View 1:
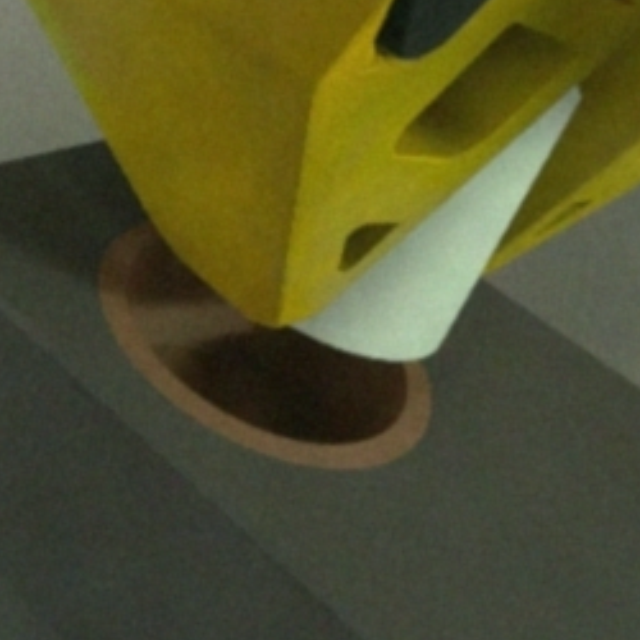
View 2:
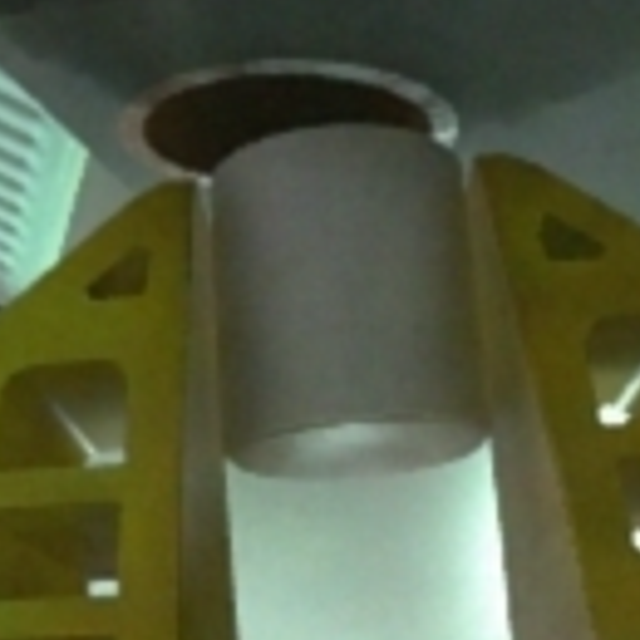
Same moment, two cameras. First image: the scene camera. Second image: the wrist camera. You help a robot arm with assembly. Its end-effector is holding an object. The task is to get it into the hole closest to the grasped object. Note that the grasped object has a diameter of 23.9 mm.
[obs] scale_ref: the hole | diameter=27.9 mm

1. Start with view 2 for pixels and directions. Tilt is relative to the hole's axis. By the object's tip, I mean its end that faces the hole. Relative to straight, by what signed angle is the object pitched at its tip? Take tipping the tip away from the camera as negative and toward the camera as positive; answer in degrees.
-4.0°

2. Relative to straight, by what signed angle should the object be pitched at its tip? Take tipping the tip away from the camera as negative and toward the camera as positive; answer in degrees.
+4.0°

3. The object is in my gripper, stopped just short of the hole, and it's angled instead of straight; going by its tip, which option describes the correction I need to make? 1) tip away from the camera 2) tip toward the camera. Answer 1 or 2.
2

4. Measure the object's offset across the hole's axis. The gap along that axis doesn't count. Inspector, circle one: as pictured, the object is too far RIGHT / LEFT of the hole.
Right

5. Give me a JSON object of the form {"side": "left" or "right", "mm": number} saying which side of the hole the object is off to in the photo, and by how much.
{"side": "right", "mm": 4.6}

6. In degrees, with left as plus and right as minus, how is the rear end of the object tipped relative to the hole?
-3.3°

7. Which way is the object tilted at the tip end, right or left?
Left
